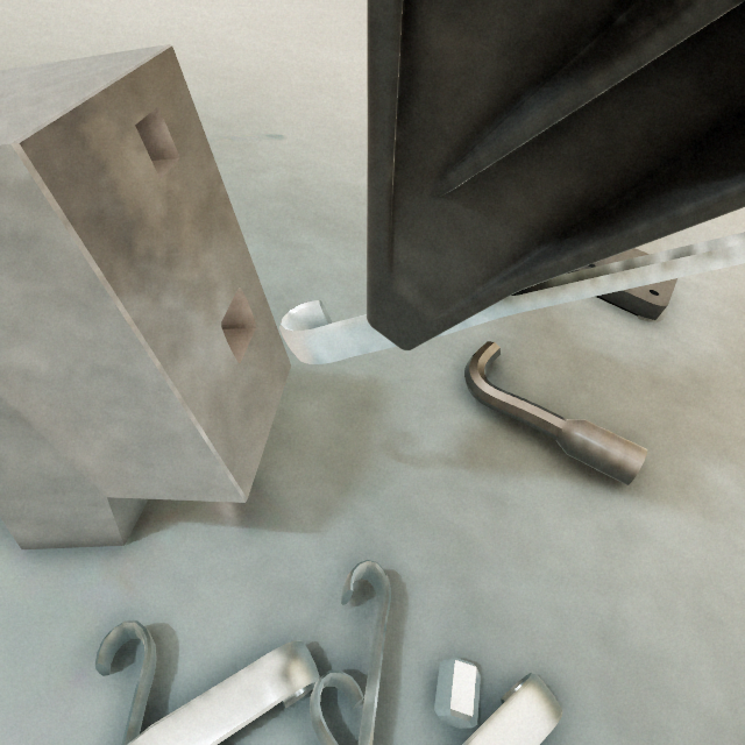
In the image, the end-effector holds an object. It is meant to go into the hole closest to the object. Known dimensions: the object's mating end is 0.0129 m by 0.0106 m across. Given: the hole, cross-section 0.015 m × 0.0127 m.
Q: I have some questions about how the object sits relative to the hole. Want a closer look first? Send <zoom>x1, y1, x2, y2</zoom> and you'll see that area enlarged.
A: <zoom>140, 250, 380, 490</zoom>
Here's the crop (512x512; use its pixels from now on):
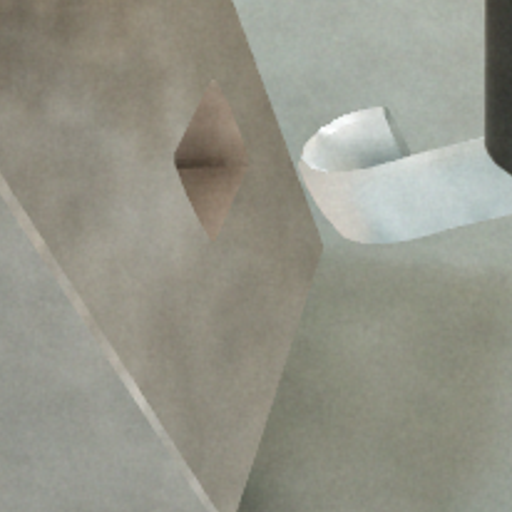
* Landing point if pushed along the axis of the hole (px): [227, 191]
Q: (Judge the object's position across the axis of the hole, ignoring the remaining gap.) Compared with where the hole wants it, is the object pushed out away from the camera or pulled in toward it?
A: Pushed out
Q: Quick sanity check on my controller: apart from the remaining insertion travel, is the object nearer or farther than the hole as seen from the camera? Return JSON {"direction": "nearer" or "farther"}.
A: {"direction": "farther"}
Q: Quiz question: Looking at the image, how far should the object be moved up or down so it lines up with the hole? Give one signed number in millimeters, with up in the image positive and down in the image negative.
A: +3.6 mm
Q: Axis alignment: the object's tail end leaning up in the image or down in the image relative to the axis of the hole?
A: Up
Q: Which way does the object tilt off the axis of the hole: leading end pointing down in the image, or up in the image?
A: Down
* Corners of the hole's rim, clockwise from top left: [215, 72], [250, 159], [212, 248], [170, 160]
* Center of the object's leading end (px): [315, 188]
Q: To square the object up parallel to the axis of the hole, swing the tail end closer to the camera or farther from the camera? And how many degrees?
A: Farther, 3 degrees
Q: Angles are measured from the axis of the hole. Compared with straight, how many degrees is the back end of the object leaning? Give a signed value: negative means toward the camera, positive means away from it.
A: -3°
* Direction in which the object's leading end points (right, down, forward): [-0.95, 0.19, 0.25]
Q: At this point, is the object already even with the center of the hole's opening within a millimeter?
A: No
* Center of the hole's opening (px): [213, 159]
